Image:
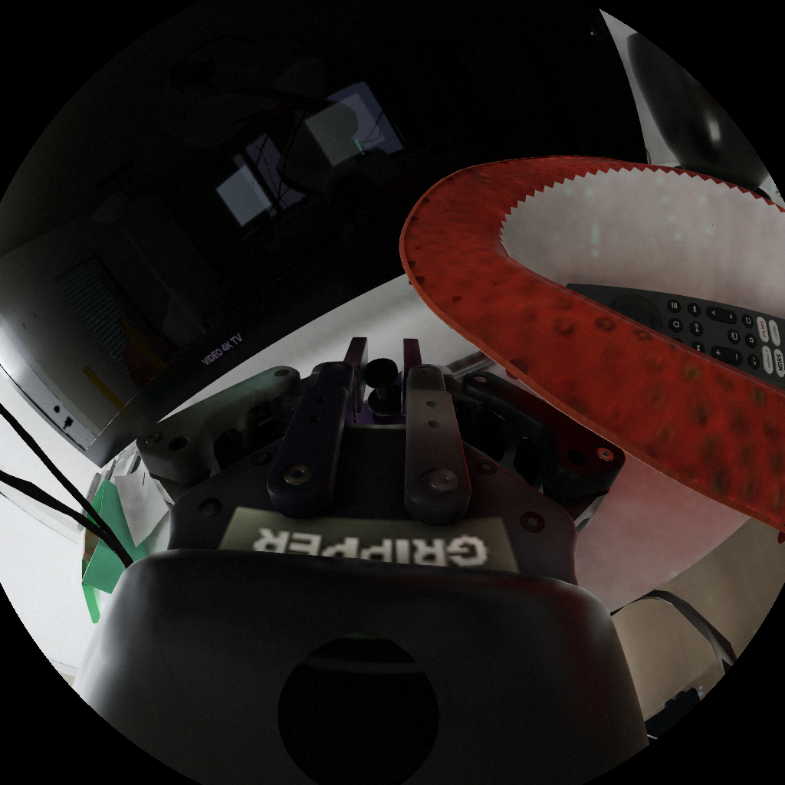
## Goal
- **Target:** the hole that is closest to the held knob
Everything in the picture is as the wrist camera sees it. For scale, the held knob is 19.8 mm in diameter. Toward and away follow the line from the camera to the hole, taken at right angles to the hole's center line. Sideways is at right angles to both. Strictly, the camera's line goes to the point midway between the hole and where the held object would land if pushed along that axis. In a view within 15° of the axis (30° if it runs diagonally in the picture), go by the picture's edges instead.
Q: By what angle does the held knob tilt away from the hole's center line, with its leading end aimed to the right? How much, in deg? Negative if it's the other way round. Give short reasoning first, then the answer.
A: Leading end at [388, 401]
20 mm back along its center line: [380, 372]
If it were straight, that would be at [368, 376]
The difference has a component of 11.8 px to the right
At about 2.2 px/mm, that's 11.8 / 2.2 = 5.4 mm
Its back end leans asin(5.4 / 20) = 16° that way, so its leading end points to the left
Final answer: -16
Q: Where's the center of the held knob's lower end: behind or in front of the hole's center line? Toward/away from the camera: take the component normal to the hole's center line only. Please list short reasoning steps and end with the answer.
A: Leading end at [388, 401], hole at [391, 409]
Gap along the axis ≈ 4.5 mm
Pushed straight in, it lands at [391, 406]
Its miss has a component of 1.9 px away from the viewer
Scale that way ≈ 1.38 px/mm
Offset = 1.9 / 1.38 = 1.4 mm
Final answer: Behind
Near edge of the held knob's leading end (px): [397, 414]
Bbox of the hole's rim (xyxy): [372, 392, 411, 428]
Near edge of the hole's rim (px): [401, 422]
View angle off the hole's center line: 45 degrees
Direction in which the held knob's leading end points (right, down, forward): [0.17, 0.69, 0.70]
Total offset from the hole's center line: 1.7 mm
